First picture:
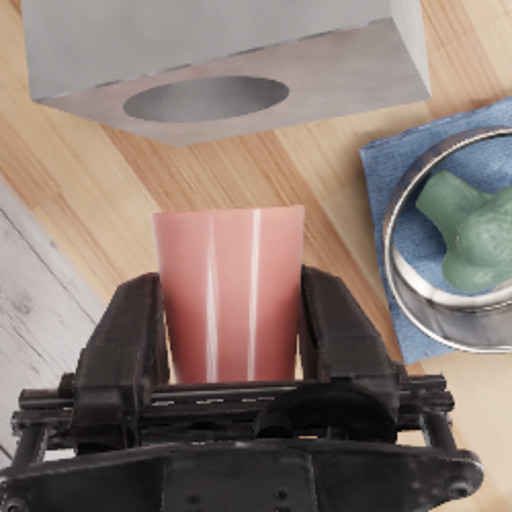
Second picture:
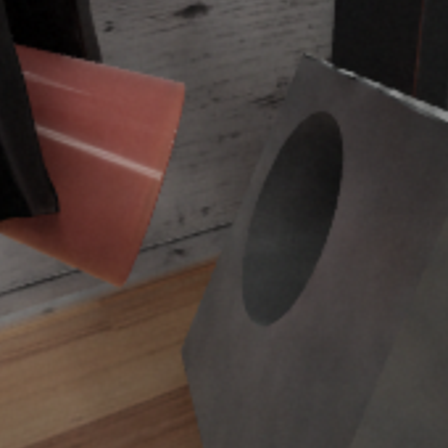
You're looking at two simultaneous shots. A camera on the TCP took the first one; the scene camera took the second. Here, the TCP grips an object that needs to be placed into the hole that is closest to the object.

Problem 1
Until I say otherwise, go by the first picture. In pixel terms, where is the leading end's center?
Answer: [227, 209]
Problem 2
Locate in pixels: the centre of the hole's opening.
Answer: [206, 102]
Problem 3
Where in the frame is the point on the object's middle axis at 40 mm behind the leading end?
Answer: [234, 352]
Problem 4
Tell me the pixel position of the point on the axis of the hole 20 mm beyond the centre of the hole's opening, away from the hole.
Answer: [214, 173]
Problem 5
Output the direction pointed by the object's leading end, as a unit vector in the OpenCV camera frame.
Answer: [-0.05, -1.00, -0.05]
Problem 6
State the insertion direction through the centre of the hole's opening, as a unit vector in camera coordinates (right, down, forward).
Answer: [-0.11, -0.99, 0.04]
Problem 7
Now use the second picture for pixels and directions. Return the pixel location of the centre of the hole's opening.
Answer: [288, 214]
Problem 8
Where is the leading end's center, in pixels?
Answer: [153, 182]
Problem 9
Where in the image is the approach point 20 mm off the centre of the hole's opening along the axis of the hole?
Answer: [202, 180]
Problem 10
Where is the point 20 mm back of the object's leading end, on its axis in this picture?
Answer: [61, 151]
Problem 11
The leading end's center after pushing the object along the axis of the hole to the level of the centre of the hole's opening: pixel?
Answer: [282, 232]
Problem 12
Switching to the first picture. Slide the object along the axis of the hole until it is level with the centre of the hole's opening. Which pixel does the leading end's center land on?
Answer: [215, 103]
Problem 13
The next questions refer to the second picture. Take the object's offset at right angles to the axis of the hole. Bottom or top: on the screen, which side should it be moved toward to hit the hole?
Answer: top
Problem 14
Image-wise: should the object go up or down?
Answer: Up
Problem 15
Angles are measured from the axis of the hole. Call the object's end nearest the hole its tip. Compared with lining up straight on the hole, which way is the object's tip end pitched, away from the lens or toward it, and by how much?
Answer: Toward the lens, 6.0°
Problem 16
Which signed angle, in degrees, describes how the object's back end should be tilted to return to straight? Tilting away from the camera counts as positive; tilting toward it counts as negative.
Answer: -6.0°
